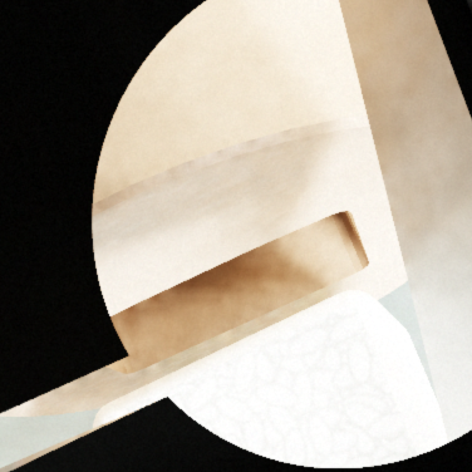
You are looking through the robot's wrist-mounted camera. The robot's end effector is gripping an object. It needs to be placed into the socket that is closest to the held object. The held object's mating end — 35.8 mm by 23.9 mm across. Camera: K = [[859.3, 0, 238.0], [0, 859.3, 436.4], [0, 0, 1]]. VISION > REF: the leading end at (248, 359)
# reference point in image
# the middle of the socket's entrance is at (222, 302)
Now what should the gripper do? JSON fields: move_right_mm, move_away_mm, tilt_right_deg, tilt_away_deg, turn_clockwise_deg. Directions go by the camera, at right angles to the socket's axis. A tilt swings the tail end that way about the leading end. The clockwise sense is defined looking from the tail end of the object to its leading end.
{"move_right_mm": -0.4, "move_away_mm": 0.2, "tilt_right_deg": 0, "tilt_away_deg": 0, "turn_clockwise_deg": 6}
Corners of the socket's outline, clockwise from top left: (48, 344), (348, 204), (370, 266), (128, 375)
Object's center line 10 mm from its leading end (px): (277, 435)
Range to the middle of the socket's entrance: 10.7 cm
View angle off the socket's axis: 72°
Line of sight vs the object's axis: 76°
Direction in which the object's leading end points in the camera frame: [-0.35, -0.92, 0.16]
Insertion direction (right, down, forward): [-0.35, -0.92, 0.16]
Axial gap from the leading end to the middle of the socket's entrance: 8.0 mm
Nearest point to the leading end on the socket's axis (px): (245, 361)
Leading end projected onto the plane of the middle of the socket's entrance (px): (224, 300)
